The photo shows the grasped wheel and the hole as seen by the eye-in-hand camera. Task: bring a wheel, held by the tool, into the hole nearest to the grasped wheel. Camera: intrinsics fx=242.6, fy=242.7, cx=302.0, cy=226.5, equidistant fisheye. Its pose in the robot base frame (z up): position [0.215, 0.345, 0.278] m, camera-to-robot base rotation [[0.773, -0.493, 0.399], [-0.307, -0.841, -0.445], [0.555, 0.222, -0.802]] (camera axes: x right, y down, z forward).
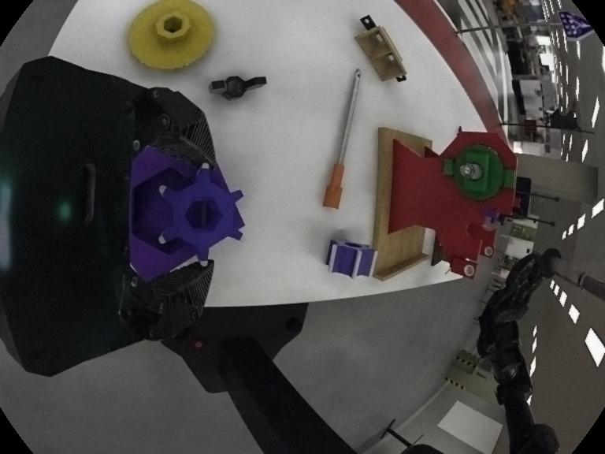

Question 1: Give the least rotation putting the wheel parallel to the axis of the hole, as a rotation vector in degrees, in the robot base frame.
[11, -1, 0]
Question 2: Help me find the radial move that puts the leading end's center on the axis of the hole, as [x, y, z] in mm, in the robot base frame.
[-20.7, 12.3, 0.0]
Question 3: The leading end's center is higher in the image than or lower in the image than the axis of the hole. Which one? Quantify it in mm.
Lower, 3.8 mm
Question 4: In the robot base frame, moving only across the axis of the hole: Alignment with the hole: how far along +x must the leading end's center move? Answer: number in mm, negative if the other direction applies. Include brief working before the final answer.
Move right ≈ -23.8 mm, along [0.93, -0.37, 0.00]
Move down in the image ≈ -3.8 mm, along [-0.37, -0.93, 0.00]
x: -23.8 × 0.93 + -3.8 × -0.37 = -20.7 mm
Final answer: -20.7
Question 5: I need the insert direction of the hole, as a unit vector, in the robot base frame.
[0.00, 0.00, -1.00]
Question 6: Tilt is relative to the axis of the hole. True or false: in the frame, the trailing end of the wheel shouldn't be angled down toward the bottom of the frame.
False
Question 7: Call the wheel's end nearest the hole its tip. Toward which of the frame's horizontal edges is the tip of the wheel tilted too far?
Toward the bottom edge
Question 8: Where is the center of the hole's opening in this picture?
(169, 212)
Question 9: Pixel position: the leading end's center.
(198, 214)
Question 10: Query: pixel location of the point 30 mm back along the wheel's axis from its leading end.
(202, 214)
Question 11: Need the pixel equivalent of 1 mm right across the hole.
1.1
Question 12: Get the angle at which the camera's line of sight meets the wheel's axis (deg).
6°
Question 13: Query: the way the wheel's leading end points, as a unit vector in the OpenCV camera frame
[-0.51, -0.05, 0.86]
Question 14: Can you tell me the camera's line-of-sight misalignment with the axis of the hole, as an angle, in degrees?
10°
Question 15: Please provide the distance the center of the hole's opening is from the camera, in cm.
21.3 cm
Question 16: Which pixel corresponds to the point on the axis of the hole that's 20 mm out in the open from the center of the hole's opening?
(170, 216)
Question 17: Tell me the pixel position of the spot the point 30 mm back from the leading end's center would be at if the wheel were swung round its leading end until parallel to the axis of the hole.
(205, 222)
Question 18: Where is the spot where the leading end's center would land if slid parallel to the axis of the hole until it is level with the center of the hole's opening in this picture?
(196, 212)
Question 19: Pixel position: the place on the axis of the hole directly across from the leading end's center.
(169, 214)
